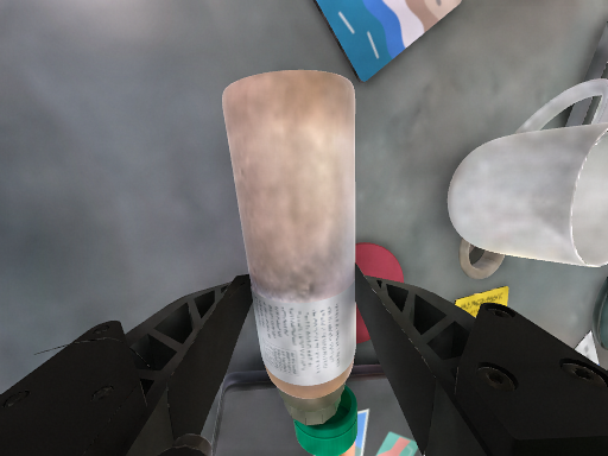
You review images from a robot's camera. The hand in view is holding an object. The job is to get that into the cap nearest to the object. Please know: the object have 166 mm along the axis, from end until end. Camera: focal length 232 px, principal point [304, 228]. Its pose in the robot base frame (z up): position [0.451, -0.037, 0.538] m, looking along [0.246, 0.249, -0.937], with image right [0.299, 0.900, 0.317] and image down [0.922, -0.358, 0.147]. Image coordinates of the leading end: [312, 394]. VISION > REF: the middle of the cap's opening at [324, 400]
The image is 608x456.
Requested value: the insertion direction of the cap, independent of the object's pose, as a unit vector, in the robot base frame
[0.95, -0.27, 0.13]

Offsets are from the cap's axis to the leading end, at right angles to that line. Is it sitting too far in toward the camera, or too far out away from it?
Too far in toward the camera

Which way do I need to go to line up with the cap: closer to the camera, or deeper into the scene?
Deeper into the scene.

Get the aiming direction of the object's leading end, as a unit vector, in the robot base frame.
[0.97, -0.21, -0.11]

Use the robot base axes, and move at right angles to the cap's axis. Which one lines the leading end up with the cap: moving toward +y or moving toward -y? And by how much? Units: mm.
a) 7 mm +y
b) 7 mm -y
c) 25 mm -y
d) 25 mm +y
a

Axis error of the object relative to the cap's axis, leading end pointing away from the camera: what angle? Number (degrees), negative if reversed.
14

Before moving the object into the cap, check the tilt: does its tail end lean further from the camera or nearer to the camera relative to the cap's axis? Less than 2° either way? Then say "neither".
nearer
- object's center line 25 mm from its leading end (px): [309, 362]
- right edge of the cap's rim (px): [351, 398]
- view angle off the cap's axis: 51°
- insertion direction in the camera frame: [0.08, 1.00, 0.04]
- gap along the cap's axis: 7 mm
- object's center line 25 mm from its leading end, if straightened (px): [308, 354]
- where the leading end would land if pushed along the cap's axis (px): [312, 404]
